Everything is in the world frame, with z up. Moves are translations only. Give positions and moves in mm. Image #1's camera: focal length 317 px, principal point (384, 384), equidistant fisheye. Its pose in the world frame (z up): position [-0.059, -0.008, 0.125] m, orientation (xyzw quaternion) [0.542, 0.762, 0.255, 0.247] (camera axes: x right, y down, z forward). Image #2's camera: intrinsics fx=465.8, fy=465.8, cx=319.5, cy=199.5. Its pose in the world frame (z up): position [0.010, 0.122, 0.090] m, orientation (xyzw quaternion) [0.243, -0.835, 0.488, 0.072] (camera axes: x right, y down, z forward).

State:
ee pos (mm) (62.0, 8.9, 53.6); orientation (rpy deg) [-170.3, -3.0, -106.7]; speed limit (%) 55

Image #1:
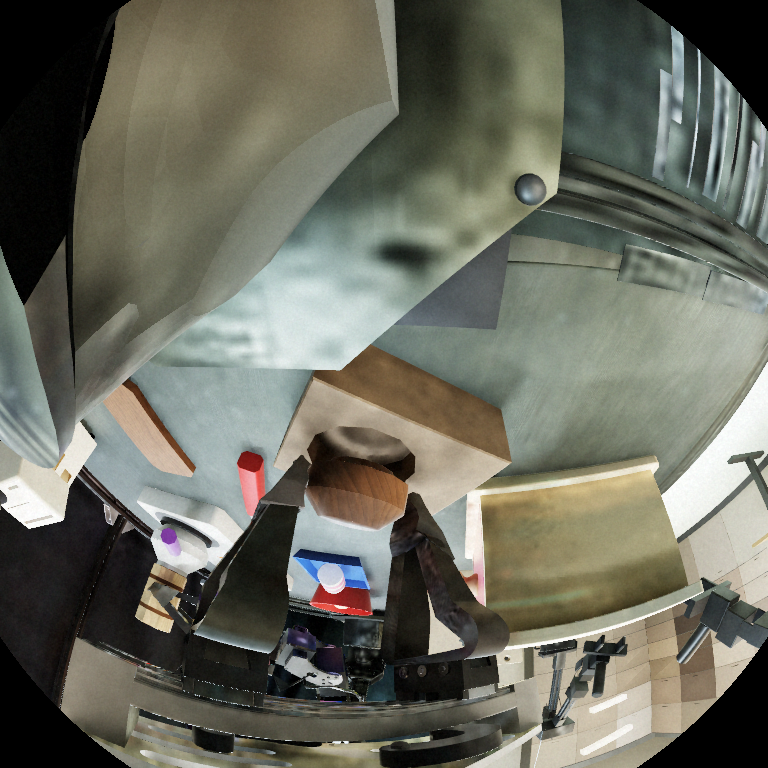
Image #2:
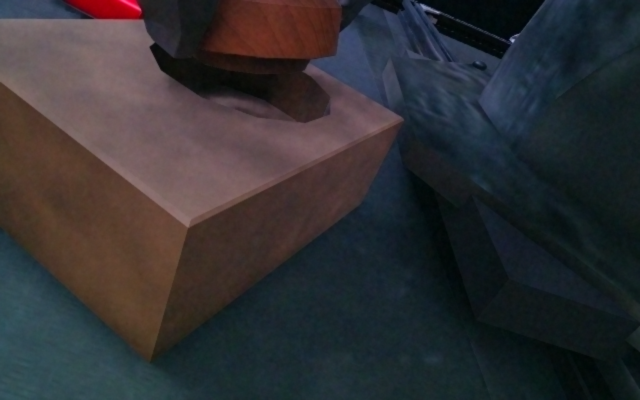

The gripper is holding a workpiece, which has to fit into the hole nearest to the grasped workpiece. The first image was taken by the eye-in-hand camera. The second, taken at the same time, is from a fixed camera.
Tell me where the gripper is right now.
(62.0, 8.9, 53.6)
